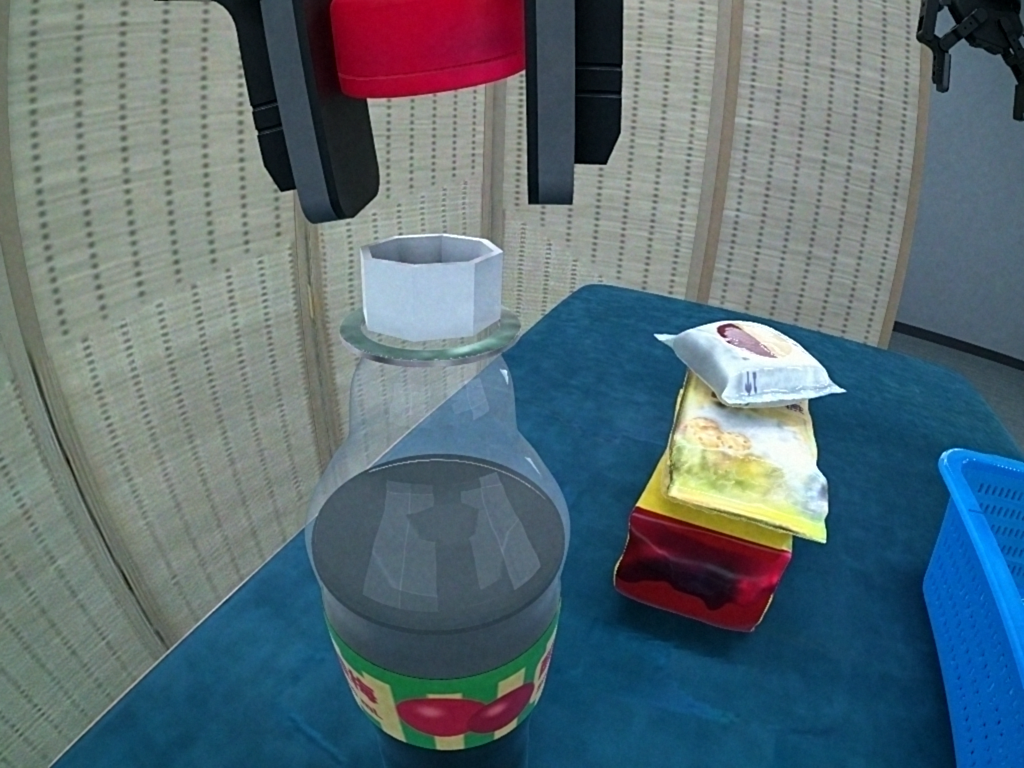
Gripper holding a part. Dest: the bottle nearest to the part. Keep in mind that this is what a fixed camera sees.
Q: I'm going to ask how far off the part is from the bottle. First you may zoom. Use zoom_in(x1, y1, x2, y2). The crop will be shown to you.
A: zoom_in(250, 0, 610, 360)
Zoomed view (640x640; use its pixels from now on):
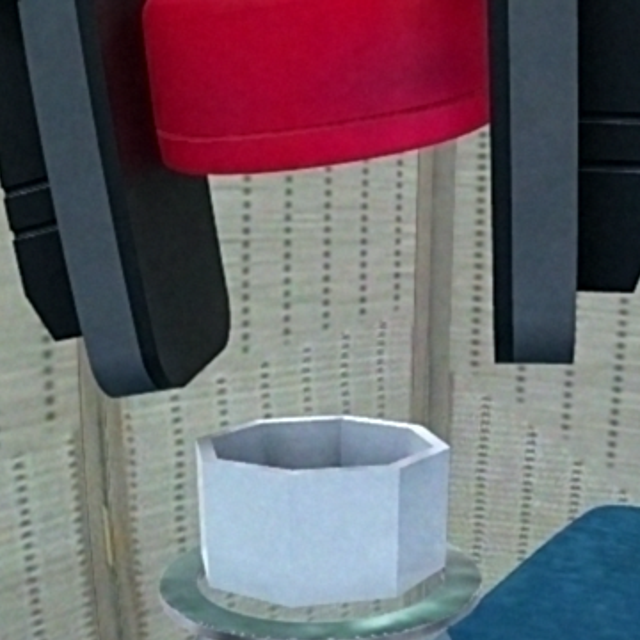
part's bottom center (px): (330, 125)
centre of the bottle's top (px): (319, 441)
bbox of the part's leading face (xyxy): [163, 90, 499, 176]
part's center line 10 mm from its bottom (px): (316, 23)
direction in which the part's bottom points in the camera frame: [0.07, 0.68, 0.73]
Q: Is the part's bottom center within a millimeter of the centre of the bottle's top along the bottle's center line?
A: no
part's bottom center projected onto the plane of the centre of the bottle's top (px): (324, 441)
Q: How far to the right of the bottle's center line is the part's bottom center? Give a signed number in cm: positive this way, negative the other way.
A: 0.0
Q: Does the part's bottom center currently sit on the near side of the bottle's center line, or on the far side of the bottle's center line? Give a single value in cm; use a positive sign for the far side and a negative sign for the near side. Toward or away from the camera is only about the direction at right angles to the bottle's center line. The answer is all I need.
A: 0.0
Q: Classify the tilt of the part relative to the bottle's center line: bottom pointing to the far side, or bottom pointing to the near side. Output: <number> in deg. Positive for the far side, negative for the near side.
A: 19
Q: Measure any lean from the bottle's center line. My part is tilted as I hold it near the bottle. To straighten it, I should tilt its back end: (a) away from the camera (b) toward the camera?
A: a
